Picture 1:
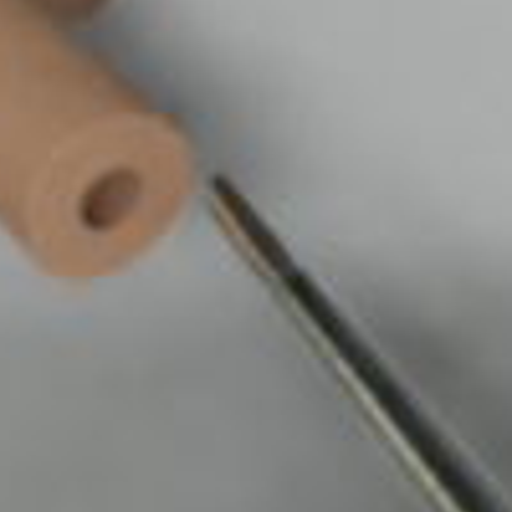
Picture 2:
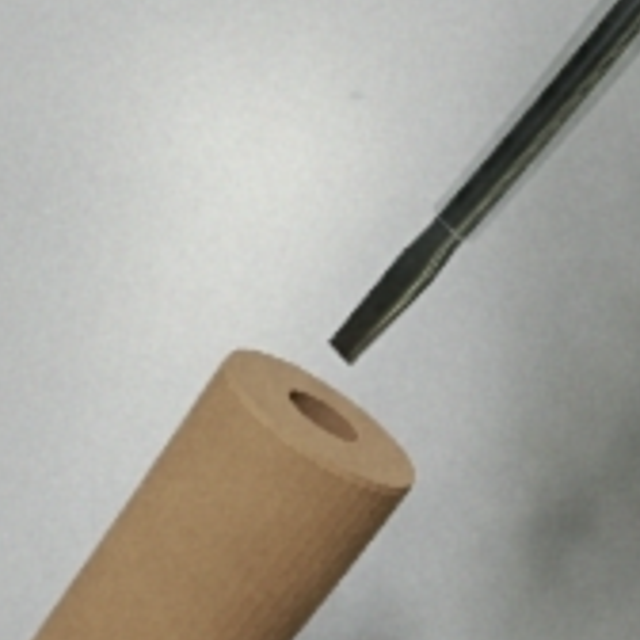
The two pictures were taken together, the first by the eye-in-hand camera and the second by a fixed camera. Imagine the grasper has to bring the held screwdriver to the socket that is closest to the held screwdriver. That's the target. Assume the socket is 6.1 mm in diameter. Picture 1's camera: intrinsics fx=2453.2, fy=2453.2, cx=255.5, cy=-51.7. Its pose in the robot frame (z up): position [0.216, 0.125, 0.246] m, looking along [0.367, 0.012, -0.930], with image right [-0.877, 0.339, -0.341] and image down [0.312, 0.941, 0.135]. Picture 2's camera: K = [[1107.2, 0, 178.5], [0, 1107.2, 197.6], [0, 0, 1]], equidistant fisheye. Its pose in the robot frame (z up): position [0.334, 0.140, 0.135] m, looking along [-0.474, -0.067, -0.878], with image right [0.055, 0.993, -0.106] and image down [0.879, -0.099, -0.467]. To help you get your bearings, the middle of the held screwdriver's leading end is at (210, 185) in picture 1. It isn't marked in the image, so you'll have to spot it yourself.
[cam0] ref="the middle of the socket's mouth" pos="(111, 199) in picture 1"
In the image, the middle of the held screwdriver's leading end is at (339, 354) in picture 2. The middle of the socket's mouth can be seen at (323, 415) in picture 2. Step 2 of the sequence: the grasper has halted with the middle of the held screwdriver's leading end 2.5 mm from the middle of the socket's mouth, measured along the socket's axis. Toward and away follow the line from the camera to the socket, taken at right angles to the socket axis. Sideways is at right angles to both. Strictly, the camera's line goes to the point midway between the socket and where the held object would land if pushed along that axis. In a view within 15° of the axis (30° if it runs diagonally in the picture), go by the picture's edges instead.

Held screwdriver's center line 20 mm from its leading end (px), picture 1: (333, 337)
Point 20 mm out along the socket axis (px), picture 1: (243, 329)
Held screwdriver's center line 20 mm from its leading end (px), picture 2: (505, 163)
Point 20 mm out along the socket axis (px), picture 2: (479, 186)
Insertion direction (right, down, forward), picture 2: [-0.52, 0.83, 0.19]
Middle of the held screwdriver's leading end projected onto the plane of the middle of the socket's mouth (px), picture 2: (322, 378)
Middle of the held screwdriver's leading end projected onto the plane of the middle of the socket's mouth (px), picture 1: (194, 170)
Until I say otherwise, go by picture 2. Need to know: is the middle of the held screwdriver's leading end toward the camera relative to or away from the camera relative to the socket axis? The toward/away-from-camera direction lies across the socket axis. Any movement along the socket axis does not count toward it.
Away
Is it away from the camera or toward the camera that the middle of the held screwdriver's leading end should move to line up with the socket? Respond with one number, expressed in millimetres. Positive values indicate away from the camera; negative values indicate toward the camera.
-8.5
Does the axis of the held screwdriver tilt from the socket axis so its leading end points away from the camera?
Yes
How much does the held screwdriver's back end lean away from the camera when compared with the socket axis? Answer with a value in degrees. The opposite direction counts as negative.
-1.7
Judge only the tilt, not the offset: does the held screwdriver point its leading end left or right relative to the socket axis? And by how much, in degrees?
Left, 7.3°
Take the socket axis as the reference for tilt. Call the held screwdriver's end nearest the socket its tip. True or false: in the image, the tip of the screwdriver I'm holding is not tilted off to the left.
False
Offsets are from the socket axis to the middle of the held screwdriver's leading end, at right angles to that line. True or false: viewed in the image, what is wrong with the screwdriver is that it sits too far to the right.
False
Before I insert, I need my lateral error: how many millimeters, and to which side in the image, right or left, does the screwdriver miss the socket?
1.7 mm, left
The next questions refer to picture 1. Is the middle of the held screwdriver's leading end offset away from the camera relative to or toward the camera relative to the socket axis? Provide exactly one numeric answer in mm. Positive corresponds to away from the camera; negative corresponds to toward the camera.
5.4
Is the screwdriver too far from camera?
Yes
